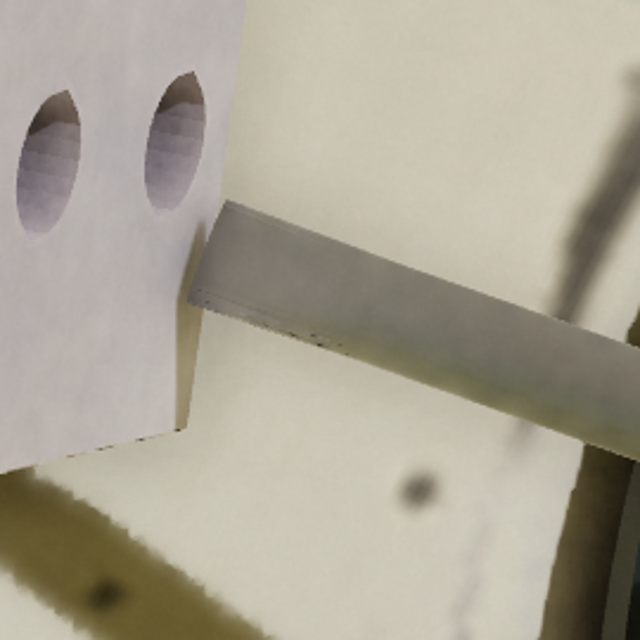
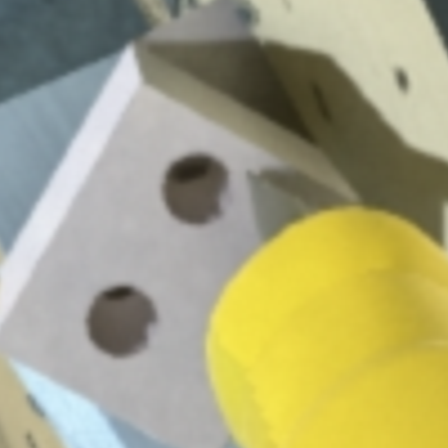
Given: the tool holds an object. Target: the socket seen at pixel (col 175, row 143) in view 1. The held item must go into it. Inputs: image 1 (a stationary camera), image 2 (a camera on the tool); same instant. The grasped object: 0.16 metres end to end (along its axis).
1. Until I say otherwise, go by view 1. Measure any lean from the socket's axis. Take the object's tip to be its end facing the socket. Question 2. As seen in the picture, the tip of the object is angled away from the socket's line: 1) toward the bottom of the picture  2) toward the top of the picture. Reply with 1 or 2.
2
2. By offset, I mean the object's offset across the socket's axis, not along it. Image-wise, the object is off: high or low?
Low
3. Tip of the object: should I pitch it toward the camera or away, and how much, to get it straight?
Toward, 3.6°
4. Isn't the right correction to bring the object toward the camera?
Yes
